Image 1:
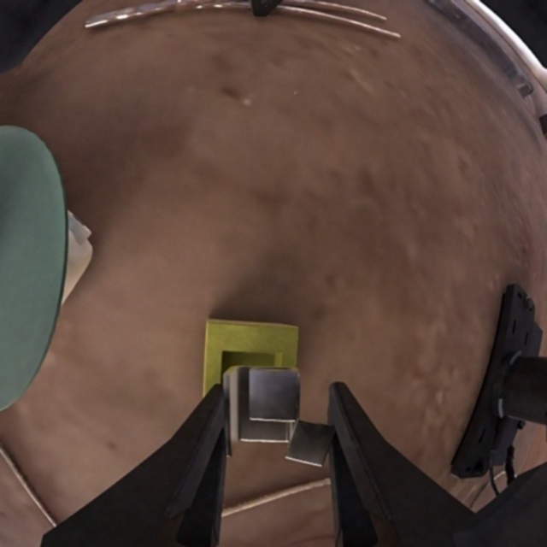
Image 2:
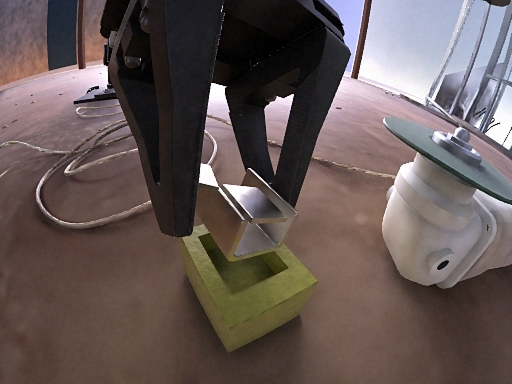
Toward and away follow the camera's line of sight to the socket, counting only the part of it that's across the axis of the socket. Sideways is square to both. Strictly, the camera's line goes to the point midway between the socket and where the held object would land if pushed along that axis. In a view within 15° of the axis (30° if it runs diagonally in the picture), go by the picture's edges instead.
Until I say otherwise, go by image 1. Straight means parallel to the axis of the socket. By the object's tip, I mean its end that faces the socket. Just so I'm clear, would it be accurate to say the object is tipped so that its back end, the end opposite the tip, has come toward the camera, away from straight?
Yes
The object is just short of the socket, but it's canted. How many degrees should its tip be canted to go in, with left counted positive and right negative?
+12.2°
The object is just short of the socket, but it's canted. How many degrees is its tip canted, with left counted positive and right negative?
-12.2°
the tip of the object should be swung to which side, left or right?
left
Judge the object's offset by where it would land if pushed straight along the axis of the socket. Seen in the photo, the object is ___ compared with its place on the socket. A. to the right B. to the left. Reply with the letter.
A
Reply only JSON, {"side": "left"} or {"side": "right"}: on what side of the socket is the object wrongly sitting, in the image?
{"side": "right"}
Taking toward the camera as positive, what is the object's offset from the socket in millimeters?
-4.4 mm
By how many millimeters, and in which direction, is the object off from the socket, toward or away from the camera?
4.4 mm away from the camera
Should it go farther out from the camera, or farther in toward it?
Farther in toward the camera, 4.4 mm.
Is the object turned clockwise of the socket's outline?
No.
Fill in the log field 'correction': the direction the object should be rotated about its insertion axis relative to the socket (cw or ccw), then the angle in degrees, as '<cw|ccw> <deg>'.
cw 2.9
